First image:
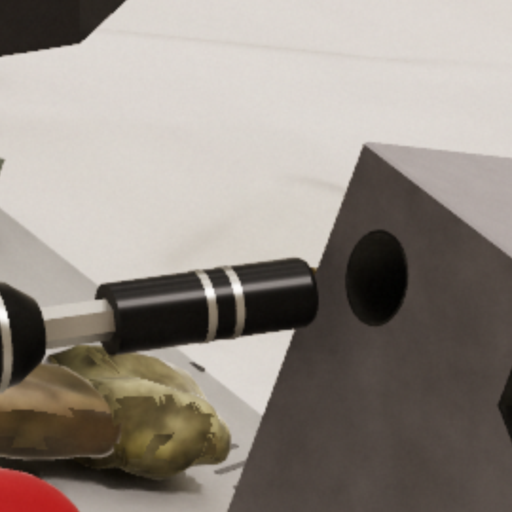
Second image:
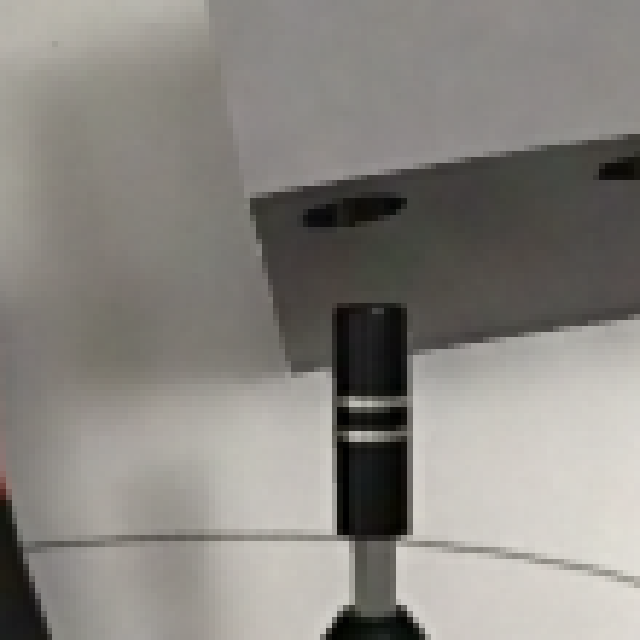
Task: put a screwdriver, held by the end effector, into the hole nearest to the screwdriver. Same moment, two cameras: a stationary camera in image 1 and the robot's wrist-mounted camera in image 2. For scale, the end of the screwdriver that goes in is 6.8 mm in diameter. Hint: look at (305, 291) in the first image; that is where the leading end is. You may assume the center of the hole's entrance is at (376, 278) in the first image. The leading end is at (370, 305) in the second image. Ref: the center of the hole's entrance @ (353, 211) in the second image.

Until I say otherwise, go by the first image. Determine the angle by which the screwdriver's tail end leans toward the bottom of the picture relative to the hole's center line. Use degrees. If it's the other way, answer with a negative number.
11.6
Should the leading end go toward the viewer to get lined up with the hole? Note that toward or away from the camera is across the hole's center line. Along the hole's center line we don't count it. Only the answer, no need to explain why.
Yes
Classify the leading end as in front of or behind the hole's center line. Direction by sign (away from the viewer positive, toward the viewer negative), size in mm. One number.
1
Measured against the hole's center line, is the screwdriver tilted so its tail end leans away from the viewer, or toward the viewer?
Away
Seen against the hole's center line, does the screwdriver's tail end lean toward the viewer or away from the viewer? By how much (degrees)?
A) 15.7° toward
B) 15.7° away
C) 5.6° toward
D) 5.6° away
B
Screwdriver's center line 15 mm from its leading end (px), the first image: (154, 313)
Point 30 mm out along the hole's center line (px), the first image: (118, 257)
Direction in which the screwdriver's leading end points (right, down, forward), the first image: [0.89, -0.13, 0.43]
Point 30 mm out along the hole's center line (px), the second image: (422, 563)
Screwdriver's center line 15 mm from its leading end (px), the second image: (373, 480)
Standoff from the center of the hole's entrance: 8 mm
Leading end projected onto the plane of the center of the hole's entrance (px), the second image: (352, 218)
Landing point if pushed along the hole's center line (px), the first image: (368, 296)
